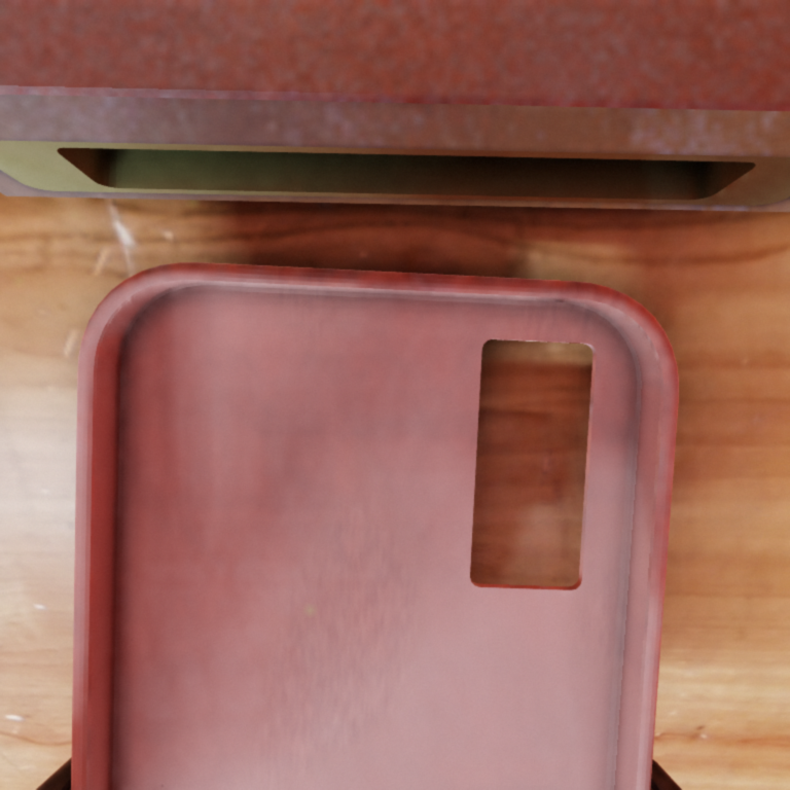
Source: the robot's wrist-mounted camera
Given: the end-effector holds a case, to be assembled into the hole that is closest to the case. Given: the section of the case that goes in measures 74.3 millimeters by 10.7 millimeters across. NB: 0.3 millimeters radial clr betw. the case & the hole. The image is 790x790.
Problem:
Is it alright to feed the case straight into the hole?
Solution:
Not yet. Swing the case's tail end 5° nearer to the camera, pivoting on its leading end. Move the case 2.2 mm to the right and 9.6 mm nearer to the camera. Then slide it straight in.
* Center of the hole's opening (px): (406, 176)
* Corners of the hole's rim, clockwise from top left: (50, 147), (762, 162), (706, 200), (102, 188)
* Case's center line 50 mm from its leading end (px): (370, 650)
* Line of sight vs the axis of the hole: 68°
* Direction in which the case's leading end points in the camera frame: [0.05, -1.00, -0.06]
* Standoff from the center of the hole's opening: 9.3 mm
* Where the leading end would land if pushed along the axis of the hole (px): (388, 204)
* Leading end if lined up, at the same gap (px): (405, 256)
